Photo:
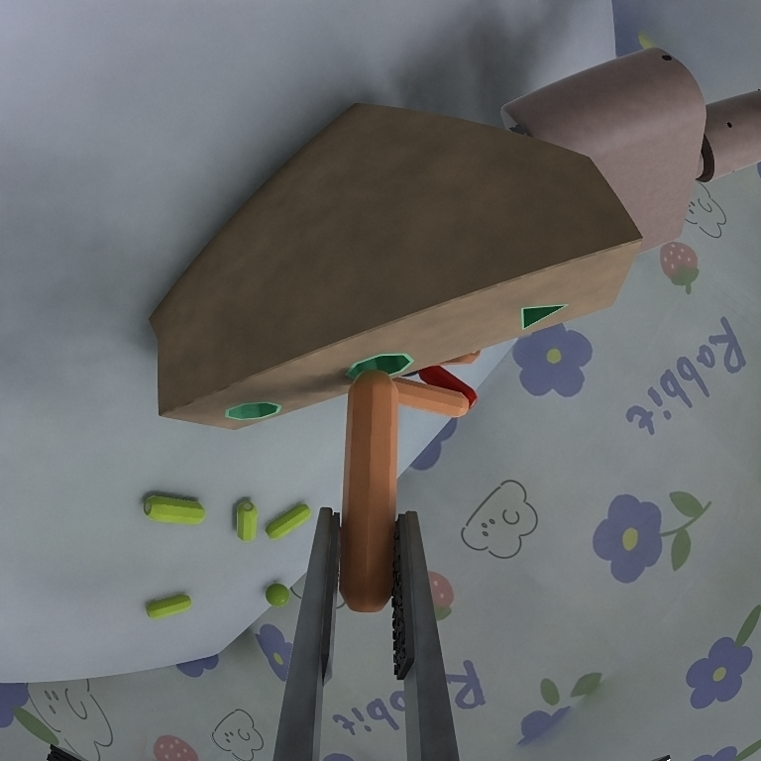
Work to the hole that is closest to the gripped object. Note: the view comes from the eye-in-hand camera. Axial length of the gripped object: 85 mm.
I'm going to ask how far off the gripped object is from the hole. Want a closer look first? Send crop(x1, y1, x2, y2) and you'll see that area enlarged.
crop(270, 300, 530, 560)
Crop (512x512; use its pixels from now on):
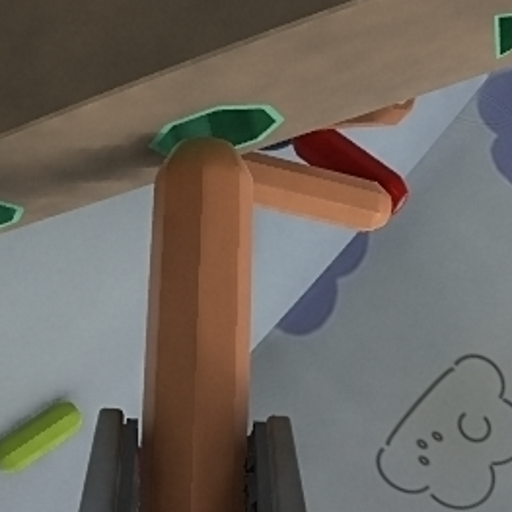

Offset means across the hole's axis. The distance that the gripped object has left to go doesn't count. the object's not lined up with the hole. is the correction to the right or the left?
to the right

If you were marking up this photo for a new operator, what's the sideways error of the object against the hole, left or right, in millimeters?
Left, 3 mm

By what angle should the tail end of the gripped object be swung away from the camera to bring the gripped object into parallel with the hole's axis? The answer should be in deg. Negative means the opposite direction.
3

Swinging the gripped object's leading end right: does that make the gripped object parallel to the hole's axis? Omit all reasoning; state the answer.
no

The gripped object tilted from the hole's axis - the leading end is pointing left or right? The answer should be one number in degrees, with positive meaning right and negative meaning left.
14

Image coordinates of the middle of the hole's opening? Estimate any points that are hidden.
(216, 132)

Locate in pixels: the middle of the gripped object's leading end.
(205, 146)

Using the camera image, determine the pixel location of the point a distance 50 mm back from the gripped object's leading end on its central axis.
(195, 417)

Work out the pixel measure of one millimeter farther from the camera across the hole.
1.8

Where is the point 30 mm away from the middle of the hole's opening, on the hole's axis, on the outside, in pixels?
(252, 288)

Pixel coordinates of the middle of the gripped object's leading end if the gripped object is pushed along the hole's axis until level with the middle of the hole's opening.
(203, 138)

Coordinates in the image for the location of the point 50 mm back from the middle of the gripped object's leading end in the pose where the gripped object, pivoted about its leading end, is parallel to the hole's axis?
(264, 410)

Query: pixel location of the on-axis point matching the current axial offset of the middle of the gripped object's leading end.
(218, 140)
